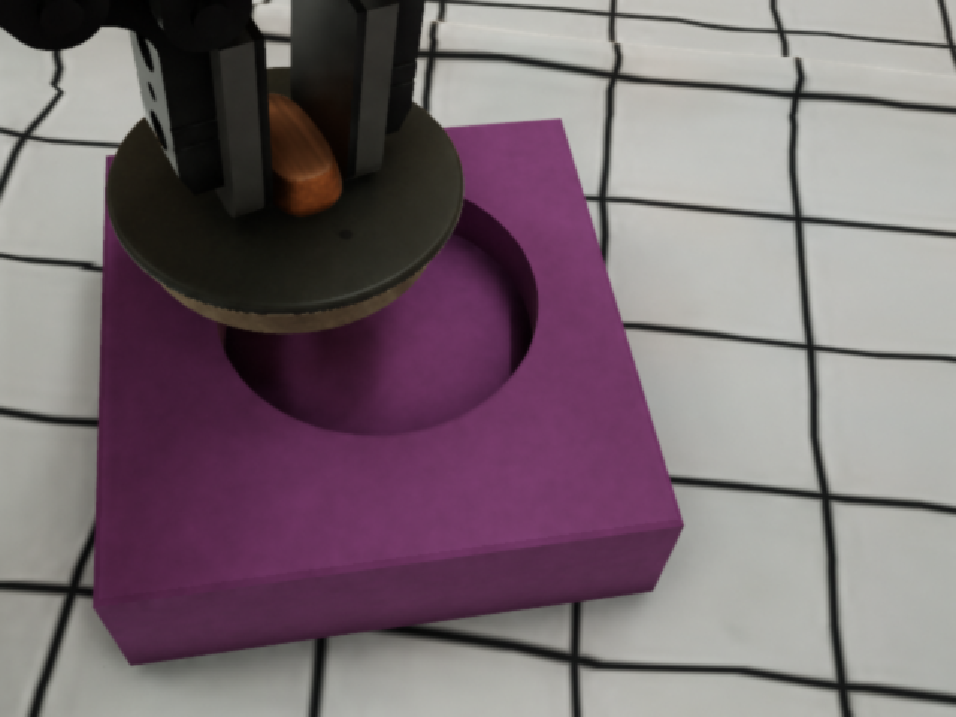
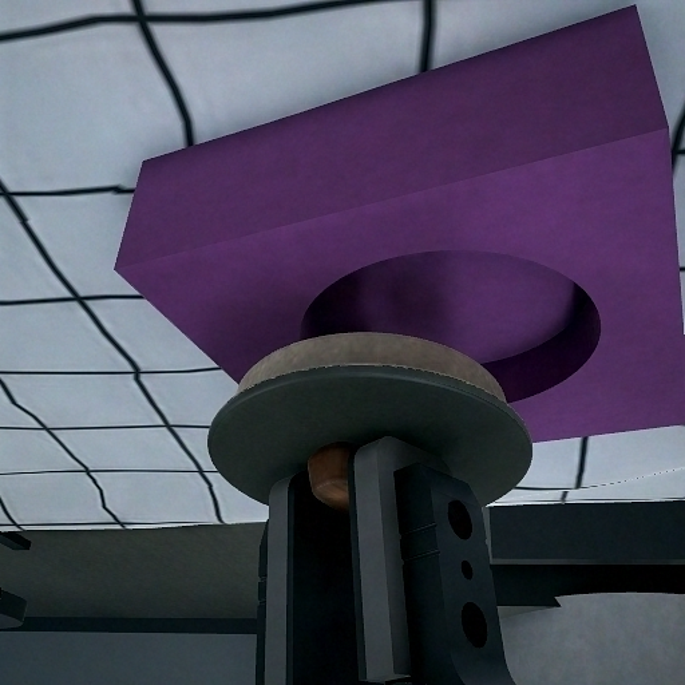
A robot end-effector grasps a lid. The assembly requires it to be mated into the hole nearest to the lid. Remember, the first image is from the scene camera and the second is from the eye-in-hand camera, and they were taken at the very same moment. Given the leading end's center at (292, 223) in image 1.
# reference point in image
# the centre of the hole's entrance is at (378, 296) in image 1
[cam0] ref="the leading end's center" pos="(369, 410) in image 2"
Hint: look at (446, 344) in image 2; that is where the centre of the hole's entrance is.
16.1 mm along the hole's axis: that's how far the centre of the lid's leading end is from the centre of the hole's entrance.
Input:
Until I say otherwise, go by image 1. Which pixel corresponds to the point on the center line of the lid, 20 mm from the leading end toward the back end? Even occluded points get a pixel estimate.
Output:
(284, 136)

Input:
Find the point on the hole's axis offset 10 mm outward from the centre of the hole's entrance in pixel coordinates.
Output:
(377, 262)

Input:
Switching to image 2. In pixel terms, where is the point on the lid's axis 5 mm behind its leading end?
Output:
(369, 432)

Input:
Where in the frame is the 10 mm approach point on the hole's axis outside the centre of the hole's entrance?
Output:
(447, 386)

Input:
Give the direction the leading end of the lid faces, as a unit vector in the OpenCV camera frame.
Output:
[0.05, -0.81, 0.59]

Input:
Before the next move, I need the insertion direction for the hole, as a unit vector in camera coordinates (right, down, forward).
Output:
[0.05, -0.85, 0.53]

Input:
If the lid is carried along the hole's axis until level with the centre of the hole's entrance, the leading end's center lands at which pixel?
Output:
(371, 341)

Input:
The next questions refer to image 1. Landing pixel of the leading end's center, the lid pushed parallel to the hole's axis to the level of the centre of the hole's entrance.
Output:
(300, 279)

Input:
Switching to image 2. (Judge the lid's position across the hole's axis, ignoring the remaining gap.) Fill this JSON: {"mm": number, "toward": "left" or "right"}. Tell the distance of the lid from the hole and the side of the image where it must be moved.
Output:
{"mm": 16, "toward": "right"}

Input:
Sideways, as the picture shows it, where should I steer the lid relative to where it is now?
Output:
Further right

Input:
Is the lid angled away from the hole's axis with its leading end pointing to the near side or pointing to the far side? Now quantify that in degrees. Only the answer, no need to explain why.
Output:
far side, 4°

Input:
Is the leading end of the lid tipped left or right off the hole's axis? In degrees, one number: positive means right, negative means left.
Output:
0
